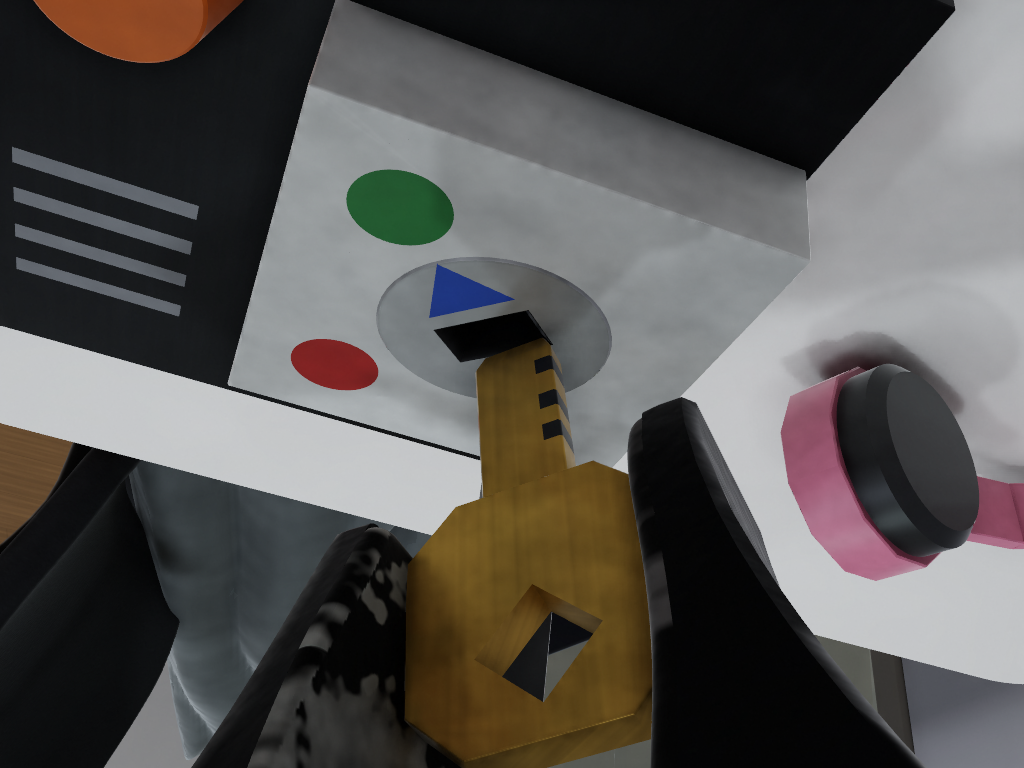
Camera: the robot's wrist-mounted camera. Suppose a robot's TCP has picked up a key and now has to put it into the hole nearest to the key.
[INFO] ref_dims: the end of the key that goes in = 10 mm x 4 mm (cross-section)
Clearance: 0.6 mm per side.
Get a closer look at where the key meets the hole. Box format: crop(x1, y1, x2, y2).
crop(330, 260, 690, 620)
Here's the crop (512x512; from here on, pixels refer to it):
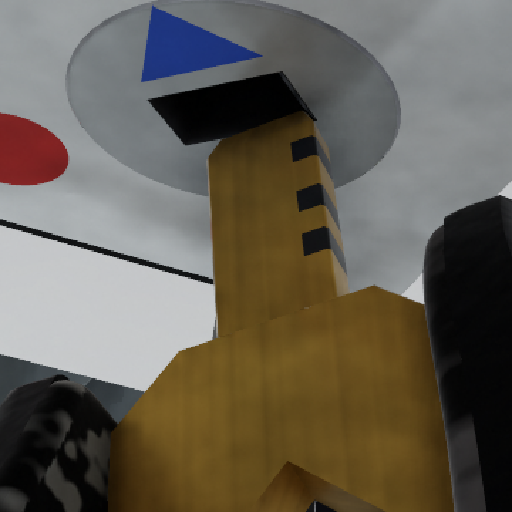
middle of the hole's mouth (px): (231, 109)
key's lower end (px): (265, 131)
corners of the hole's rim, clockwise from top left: (156, 102), (278, 76), (307, 117), (188, 140)
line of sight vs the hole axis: 54 degrees
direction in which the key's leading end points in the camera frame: [-0.06, -0.67, 0.74]
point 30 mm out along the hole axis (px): (185, 416)
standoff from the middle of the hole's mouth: 2.4 mm
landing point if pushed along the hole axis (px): (268, 110)

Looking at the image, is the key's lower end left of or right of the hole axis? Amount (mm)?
right, 3.2 mm

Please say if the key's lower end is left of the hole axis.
no

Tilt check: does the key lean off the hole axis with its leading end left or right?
left

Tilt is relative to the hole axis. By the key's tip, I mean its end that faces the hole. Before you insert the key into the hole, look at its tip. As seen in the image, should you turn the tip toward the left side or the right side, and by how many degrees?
The right side, 9 degrees

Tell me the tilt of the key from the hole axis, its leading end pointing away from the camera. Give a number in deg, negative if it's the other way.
15

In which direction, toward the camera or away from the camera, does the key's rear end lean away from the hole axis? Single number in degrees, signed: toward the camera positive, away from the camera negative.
15

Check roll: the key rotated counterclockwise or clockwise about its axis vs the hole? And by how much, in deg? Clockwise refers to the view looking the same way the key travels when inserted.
clockwise, 2 degrees

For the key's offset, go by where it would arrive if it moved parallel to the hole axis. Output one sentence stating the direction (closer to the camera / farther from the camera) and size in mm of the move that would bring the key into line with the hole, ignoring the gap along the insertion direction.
Move it 0.7 mm farther from the camera.

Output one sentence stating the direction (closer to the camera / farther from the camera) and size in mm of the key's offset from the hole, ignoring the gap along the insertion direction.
The key is 0.7 mm closer to the camera.

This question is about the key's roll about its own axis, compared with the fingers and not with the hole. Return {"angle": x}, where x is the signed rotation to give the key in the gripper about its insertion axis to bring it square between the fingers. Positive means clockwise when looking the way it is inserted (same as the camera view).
{"angle": -4}

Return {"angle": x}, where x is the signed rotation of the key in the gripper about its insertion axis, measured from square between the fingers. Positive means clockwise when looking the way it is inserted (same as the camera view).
{"angle": 4}
